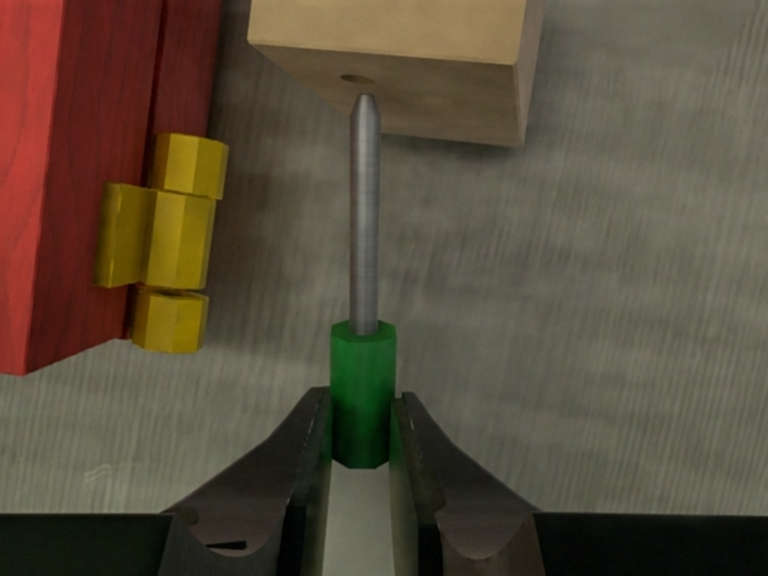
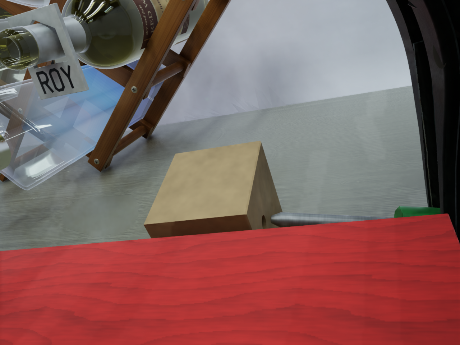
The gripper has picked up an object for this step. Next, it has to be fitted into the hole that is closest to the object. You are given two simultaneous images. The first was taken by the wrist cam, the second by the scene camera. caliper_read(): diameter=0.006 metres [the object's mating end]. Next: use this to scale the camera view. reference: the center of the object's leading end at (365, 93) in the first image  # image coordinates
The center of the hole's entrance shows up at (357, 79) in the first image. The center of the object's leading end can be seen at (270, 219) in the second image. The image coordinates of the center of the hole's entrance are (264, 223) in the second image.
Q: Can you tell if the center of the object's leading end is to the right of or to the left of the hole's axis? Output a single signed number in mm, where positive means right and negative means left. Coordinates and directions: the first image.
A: 1.9
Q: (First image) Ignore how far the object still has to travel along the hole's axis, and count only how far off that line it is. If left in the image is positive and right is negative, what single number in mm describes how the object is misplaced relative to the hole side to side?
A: -1.9 mm
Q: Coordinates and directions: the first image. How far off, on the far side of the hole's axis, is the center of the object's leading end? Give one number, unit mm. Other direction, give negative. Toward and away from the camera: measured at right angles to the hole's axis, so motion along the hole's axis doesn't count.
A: -0.6
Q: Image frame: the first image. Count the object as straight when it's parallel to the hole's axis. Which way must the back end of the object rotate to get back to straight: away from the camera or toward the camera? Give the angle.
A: Toward the camera, 13.4°
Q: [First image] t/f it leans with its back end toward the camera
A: false
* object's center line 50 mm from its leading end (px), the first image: (363, 337)
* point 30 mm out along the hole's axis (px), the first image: (336, 236)
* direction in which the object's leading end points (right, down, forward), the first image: [0.02, -0.95, -0.31]
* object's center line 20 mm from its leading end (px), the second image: (322, 221)
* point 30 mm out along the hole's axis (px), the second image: (342, 216)
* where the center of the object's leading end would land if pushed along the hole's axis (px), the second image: (264, 219)
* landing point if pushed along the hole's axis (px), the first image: (367, 80)
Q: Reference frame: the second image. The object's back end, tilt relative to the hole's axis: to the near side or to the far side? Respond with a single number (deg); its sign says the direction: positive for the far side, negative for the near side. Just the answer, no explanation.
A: 12.9
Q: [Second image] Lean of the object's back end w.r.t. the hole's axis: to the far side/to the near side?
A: far side
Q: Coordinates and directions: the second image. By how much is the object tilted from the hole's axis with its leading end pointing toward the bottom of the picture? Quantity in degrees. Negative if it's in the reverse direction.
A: -8.3
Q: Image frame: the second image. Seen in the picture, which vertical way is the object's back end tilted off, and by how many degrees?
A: Down, 8.3°
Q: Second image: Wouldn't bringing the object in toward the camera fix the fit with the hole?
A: Yes
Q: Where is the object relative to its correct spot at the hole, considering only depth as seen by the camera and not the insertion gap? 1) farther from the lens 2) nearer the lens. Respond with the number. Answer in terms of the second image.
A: 1
